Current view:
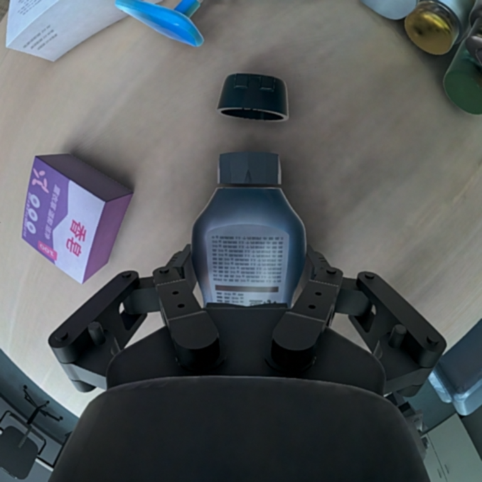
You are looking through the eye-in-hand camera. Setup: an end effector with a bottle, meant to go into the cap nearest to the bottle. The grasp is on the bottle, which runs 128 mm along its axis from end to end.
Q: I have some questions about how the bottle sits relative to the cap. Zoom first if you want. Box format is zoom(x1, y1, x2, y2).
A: zoom(150, 90, 420, 360)
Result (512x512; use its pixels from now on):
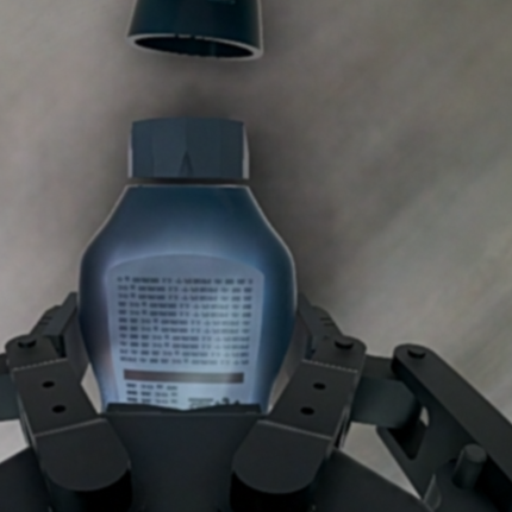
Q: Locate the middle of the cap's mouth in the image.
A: [193, 47]
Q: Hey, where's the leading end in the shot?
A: [188, 124]
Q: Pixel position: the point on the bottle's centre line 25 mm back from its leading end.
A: [187, 208]
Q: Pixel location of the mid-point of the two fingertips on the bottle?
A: [186, 319]
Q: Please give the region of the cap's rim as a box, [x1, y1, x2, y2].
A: [134, 35, 253, 58]
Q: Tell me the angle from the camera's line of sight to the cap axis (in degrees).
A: 81°
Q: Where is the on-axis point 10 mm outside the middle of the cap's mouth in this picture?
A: [190, 80]
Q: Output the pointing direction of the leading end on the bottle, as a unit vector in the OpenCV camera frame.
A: [0.00, -0.97, -0.23]
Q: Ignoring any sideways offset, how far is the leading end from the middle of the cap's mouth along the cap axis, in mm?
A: 23.1 mm
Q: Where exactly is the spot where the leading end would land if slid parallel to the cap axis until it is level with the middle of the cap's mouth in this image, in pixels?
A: [196, 47]
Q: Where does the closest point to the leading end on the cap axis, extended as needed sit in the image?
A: [186, 124]
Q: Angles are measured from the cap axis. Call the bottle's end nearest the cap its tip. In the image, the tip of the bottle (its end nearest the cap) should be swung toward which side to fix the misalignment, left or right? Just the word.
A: right
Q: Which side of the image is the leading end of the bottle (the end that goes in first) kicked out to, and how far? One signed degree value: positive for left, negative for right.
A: 5°
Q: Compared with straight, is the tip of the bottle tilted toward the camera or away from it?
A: The tip is tilted 8° away from the camera.
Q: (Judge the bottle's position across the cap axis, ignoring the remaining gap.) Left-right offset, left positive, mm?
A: -0.6 mm
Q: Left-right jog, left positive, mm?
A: 0.6 mm
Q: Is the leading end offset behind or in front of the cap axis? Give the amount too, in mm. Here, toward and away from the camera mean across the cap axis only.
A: Hard to tell from this view: somewhere between 5.0 mm in front and 5.0 mm behind. I'd look again from closer, or from another side.
